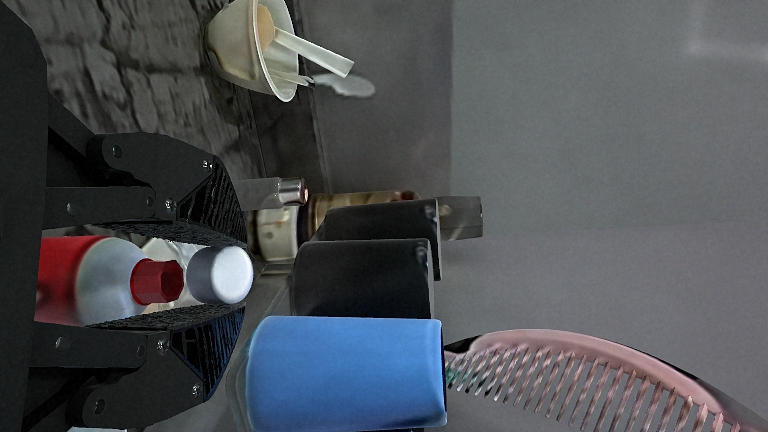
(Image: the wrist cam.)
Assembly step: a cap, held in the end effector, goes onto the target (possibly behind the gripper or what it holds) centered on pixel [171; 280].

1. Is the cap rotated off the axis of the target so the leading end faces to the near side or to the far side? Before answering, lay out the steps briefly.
If it were straight, the cap would be seen about 60° from end-on
It's seen about 43° from end-on
Its tail end leans 60 - 43 = 17° to the near side, so its leading end points to the far side
=> far side

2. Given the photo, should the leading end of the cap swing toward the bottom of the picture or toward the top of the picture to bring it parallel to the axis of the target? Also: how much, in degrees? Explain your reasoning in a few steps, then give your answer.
Leading end at (207, 275)
10 mm back along its center line: (225, 274)
If it were straight, that would be at (230, 274)
The difference has a component of 0.3 px toward the bottom of the picture
At about 2.52 px/mm, that's 0.3 / 2.52 = 0.1 mm
Its tail end leans asin(0.1 / 10) = 1° that way, so its leading end points toward the top of the picture
=> down, 1°

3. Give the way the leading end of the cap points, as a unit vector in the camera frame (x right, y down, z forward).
[-0.90, 0.07, 0.43]

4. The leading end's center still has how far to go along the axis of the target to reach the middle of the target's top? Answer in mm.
15.8 mm

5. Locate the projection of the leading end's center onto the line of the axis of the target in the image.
(207, 279)

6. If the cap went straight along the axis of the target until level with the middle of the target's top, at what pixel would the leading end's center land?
(171, 276)
